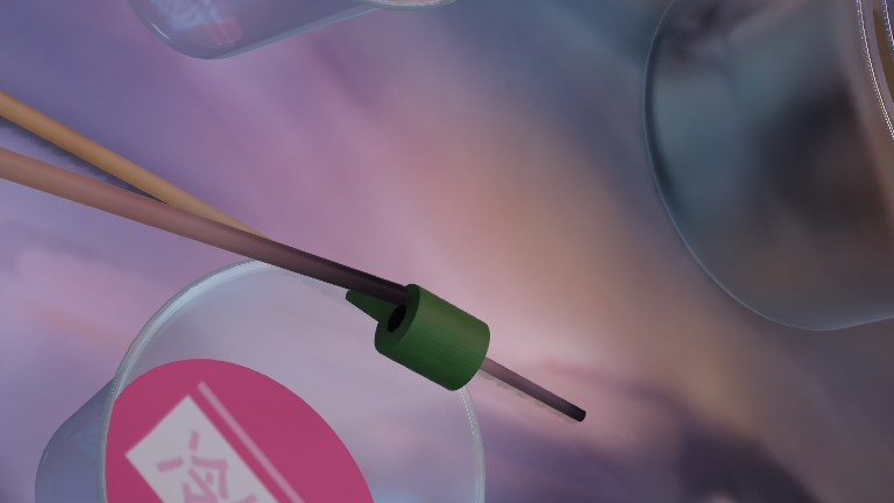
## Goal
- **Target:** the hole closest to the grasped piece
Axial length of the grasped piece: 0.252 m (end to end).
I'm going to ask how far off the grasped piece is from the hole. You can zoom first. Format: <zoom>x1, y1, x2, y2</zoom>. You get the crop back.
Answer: <zoom>270, 210, 450, 390</zoom>
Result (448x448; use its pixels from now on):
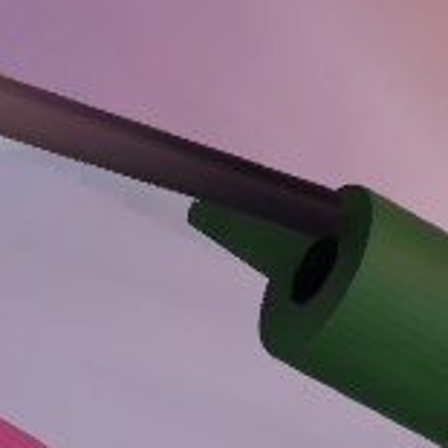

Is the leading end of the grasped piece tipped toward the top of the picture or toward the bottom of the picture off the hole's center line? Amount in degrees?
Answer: Up, 9 degrees

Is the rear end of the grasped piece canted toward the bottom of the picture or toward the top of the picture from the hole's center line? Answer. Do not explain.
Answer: Down

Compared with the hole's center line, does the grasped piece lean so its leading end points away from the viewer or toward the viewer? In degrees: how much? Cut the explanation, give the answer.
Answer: Away, 12 degrees
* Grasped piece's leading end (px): (325, 213)
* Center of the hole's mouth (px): (314, 269)
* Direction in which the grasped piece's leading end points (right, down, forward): [0.76, 0.28, 0.58]
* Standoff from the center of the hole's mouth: 1.8 mm
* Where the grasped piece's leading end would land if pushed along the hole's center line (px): (341, 222)
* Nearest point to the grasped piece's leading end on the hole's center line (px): (297, 260)
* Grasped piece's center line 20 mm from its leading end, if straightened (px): (139, 109)
